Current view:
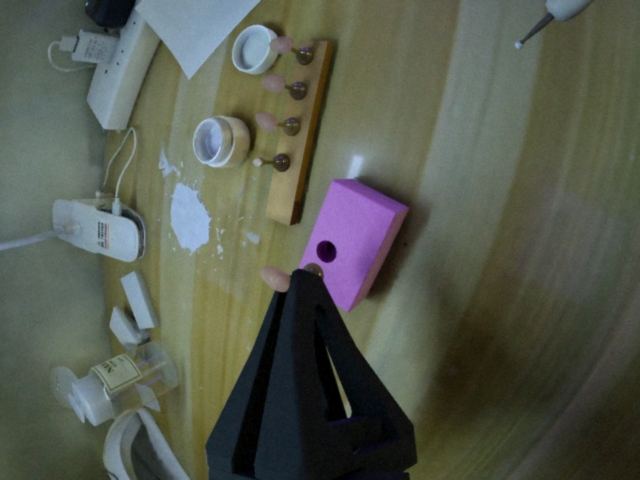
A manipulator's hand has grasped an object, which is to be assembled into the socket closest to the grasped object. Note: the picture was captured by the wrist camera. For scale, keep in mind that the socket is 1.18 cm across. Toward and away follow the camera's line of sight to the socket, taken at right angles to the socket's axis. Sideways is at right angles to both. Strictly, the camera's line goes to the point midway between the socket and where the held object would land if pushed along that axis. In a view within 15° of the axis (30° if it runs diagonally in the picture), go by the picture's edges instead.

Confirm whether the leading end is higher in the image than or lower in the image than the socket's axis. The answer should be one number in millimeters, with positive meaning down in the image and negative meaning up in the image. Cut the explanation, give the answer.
7.7

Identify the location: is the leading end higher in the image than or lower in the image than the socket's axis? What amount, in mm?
Lower, 7.7 mm

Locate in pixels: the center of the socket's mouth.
(326, 251)

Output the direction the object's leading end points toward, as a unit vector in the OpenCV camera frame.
[0.59, 0.03, 0.81]

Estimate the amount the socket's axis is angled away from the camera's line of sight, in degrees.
31°

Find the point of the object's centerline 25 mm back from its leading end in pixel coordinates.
(274, 279)

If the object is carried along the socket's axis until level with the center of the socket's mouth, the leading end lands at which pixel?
(340, 261)

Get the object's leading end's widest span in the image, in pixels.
25 px

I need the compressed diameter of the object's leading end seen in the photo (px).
20 px

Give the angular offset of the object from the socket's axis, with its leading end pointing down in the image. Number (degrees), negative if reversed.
13

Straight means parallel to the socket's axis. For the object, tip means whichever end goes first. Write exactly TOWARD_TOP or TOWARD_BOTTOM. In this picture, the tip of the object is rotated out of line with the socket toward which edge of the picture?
TOWARD_BOTTOM

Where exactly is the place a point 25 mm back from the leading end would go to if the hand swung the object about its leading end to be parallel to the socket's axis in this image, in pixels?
(280, 293)

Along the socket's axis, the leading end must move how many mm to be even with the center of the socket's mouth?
26.2 mm

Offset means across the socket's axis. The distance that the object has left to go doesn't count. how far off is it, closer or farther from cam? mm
closer, 4.8 mm

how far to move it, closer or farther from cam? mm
farther, 4.8 mm
